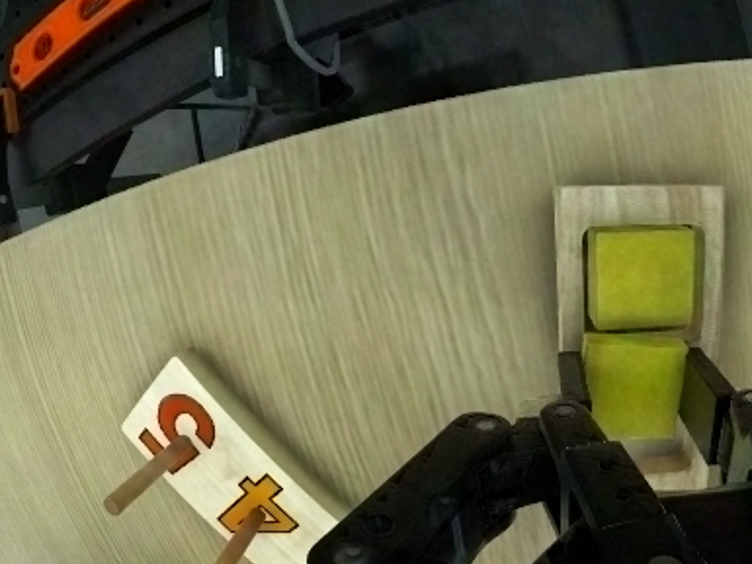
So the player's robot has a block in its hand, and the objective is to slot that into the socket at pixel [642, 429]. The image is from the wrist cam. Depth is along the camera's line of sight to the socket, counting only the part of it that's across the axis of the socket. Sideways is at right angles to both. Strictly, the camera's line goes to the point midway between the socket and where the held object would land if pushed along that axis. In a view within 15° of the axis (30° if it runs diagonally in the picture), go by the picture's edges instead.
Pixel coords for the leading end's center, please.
(626, 380)

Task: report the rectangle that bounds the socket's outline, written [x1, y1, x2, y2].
[585, 373, 700, 480]

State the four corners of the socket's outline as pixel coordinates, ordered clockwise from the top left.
(585, 381), (700, 373), (691, 470), (585, 480)

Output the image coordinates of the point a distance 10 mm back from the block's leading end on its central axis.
(632, 392)

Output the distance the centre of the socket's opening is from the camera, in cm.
18.8 cm

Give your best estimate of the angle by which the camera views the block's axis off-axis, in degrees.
25

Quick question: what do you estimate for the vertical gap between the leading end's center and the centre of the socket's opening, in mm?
4

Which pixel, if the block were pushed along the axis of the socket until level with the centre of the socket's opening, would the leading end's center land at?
(624, 375)

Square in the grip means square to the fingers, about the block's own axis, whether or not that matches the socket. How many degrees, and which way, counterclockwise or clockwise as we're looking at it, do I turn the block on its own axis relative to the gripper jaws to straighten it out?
6 degrees counterclockwise

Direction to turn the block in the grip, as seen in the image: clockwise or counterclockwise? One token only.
counterclockwise

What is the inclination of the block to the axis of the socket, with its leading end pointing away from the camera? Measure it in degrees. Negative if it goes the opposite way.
1

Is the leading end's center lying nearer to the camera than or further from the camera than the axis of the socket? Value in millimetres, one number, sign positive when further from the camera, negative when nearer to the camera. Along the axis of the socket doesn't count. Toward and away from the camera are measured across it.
-21

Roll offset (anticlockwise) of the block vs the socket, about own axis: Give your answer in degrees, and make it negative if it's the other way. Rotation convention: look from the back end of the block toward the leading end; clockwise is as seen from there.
-6

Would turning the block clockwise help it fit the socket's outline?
No.

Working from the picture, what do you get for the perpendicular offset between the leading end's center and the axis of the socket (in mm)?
22
